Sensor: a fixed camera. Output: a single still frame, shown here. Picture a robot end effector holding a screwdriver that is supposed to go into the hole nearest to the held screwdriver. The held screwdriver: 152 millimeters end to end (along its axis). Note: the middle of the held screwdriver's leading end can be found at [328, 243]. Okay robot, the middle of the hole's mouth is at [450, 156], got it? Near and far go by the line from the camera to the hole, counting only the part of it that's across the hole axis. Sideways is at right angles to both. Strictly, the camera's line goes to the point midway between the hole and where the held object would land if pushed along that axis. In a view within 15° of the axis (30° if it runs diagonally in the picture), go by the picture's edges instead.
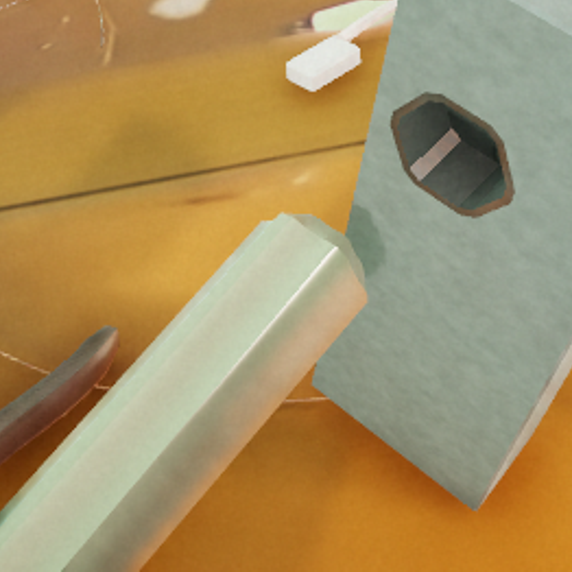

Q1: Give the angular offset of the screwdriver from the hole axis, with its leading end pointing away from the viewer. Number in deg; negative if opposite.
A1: -9

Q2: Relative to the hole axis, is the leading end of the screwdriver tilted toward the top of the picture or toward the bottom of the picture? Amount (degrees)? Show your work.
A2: Leading end at [328, 243]
30 mm back along its center line: [161, 438]
If it were straight, that would be at [152, 414]
The difference has a component of 23.1 px toward the bottom of the picture
At about 9.43 px/mm, that's 23.1 / 9.43 = 2.4 mm
Its rear end leans asin(2.4 / 30) = 5° that way, so its leading end points toward the top of the picture
Answer: up, 5 degrees

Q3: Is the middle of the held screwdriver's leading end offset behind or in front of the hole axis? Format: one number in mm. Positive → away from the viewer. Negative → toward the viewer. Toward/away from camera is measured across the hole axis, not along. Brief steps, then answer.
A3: Leading end at [328, 243], hole at [450, 156]
Gap along the axis ≈ 25.6 mm
Pushed straight in, it lands at [446, 129]
Its miss has a component of 16.4 px toward the viewer
Scale that way ≈ 4.74 px/mm
Offset = 16.4 / 4.74 = 3.5 mm
Answer: -3.5
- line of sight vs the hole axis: 51 degrees
